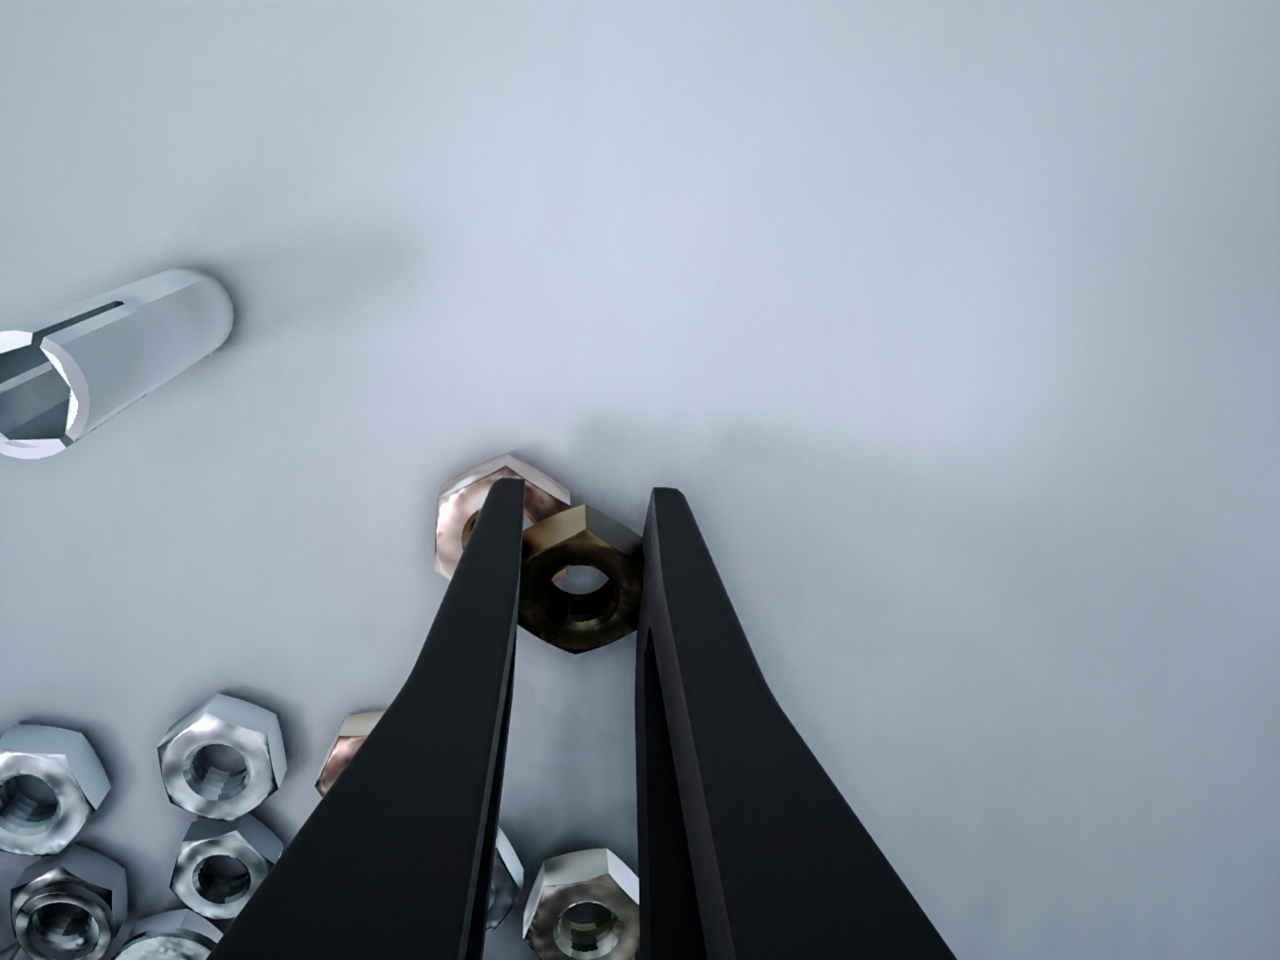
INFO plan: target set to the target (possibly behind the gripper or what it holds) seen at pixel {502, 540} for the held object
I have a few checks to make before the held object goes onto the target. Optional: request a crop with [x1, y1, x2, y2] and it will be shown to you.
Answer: [310, 310, 820, 820]
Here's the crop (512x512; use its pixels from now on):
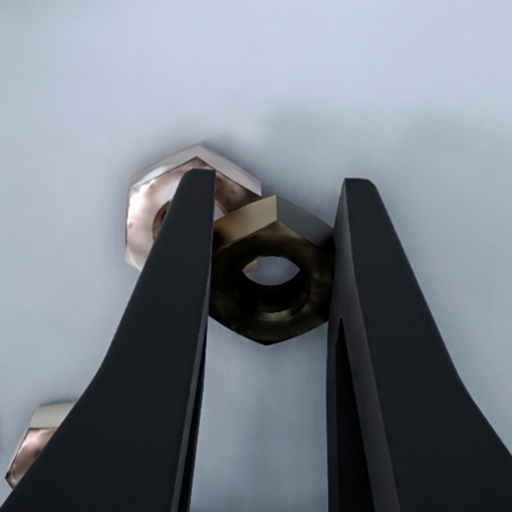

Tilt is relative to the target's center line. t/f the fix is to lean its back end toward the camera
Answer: true

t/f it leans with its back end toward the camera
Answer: false

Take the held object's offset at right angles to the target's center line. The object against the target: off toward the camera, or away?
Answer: away
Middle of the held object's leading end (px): (270, 254)
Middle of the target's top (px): (193, 231)
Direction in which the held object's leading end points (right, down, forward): [-0.05, -0.46, 0.88]
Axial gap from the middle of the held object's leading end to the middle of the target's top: 2.5 mm
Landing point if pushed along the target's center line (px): (270, 247)
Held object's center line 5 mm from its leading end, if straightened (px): (272, 269)
